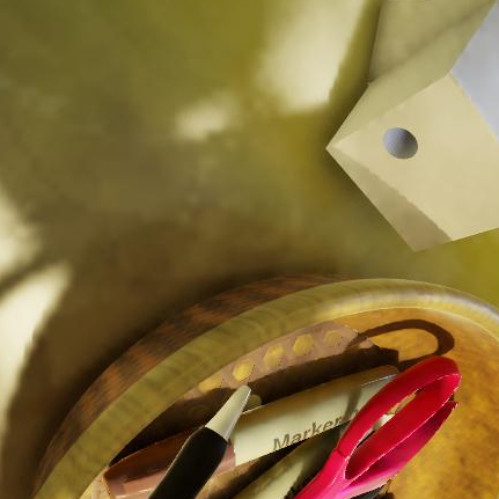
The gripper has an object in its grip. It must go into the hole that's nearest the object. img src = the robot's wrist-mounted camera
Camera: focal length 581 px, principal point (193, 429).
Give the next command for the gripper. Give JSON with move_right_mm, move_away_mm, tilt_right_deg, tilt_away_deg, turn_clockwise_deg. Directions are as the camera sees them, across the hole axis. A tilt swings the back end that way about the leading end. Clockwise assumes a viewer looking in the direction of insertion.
{"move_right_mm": -2.0, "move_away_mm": 2.4, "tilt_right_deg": 1, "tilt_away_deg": 1, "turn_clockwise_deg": 0}
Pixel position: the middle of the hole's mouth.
(400, 143)
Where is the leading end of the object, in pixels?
(247, 387)
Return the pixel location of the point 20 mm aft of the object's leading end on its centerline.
(206, 447)
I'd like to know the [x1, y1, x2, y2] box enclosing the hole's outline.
[382, 127, 417, 159]
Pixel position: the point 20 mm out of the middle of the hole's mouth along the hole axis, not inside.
(368, 191)
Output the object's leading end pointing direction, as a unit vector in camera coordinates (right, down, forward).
[0.56, -0.80, 0.21]
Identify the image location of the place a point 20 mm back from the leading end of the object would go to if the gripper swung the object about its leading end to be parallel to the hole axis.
(207, 448)
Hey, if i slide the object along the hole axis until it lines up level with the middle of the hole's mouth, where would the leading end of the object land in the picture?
(409, 142)
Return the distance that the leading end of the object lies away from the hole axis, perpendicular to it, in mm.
3
